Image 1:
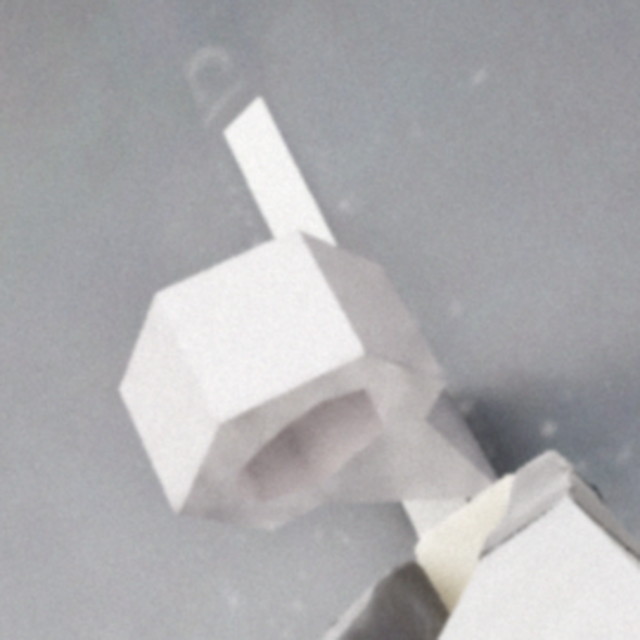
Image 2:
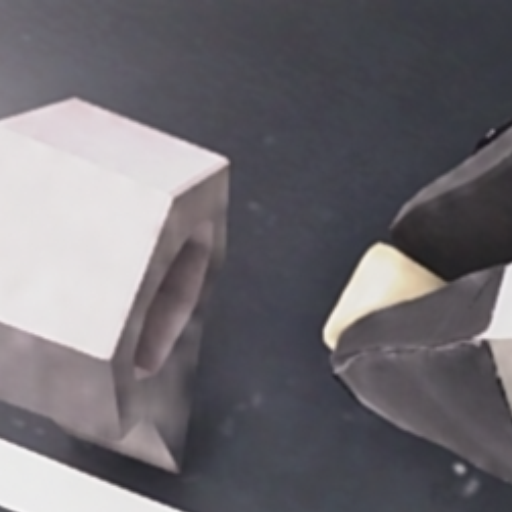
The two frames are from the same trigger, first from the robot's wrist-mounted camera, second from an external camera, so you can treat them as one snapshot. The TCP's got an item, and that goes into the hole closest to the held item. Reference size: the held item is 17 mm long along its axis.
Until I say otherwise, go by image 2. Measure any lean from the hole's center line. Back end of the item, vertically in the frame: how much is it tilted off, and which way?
10°, down
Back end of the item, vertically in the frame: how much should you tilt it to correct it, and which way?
10°, up
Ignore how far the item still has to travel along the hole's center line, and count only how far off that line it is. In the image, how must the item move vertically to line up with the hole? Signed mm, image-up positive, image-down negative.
-8.3 mm
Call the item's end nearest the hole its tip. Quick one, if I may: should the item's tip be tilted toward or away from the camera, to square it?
Away
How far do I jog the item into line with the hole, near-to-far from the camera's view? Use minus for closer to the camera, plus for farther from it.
-8.8 mm
